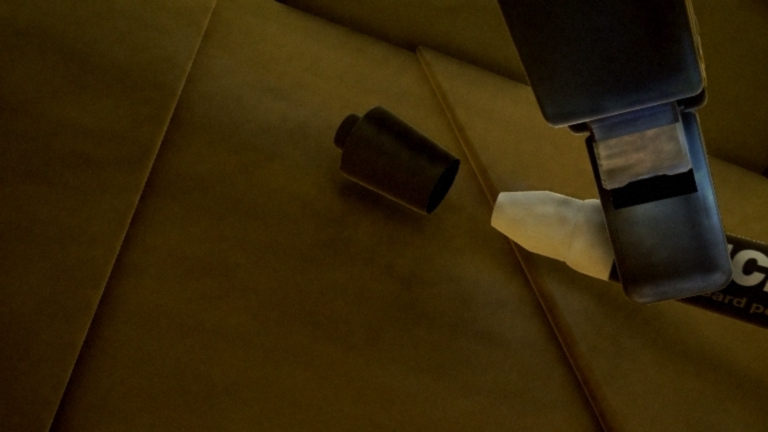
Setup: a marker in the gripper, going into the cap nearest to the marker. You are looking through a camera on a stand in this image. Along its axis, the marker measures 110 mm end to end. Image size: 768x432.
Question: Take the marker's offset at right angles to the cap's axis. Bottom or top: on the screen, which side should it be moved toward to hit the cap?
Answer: bottom
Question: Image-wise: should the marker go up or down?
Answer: Down
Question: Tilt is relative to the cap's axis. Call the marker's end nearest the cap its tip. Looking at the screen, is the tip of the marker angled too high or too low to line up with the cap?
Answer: Too low
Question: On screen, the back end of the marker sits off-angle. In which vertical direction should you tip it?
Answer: Down
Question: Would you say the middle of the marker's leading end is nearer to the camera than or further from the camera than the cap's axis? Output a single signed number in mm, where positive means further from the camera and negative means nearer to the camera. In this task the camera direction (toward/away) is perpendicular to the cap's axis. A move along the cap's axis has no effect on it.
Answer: 5.6
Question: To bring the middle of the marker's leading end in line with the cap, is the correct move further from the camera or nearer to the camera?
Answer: Nearer
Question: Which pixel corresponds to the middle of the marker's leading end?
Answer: [496, 208]
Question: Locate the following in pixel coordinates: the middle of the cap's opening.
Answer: [441, 186]
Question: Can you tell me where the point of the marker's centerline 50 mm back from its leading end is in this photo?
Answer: [717, 272]
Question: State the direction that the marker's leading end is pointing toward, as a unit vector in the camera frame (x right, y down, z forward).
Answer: [-0.92, -0.28, 0.28]
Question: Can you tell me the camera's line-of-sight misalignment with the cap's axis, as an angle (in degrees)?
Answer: 77°
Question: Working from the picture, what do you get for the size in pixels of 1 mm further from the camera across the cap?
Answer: 1.0
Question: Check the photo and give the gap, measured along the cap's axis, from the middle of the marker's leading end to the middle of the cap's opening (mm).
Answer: 12.7 mm
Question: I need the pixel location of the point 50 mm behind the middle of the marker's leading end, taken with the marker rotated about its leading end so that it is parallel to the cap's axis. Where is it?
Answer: [694, 323]
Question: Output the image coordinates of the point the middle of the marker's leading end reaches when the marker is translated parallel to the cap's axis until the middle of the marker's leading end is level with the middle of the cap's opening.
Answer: [450, 182]
